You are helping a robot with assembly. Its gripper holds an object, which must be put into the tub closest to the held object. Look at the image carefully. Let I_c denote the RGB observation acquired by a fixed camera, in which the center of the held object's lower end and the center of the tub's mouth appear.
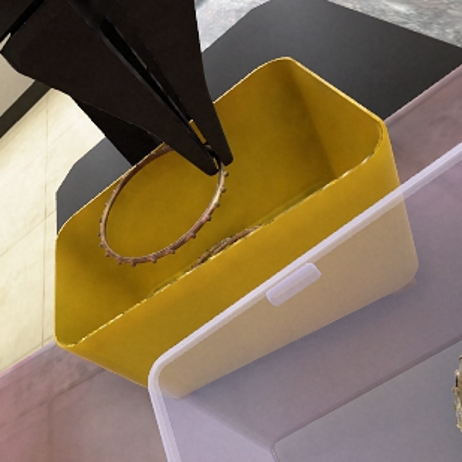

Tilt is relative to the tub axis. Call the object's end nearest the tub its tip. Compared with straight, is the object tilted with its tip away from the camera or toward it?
It's tilted with its tip away from the camera.
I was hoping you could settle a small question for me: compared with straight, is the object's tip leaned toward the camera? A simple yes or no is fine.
No
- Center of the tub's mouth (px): (171, 199)
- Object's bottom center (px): (158, 202)
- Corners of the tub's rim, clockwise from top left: (57, 229), (280, 53), (399, 140), (56, 356)
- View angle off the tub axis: 57.5°
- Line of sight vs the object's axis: 53.1°
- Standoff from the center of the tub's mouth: 2.7 mm
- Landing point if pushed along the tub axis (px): (162, 207)
